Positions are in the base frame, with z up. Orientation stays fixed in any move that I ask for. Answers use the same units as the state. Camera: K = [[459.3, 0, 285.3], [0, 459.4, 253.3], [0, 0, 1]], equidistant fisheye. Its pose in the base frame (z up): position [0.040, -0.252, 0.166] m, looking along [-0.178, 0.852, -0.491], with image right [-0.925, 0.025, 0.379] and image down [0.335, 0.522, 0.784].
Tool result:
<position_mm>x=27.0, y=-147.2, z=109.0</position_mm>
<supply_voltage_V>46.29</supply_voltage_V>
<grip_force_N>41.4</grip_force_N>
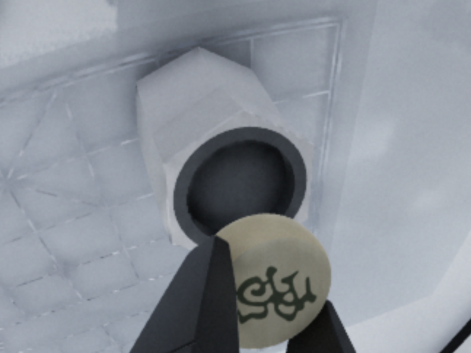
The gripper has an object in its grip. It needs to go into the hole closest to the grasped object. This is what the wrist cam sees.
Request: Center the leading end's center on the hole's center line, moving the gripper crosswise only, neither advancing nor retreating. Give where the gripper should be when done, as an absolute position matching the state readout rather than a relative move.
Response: x=17.3, y=-148.5, z=108.0
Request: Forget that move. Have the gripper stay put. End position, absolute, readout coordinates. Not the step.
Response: x=27.0, y=-147.2, z=109.0
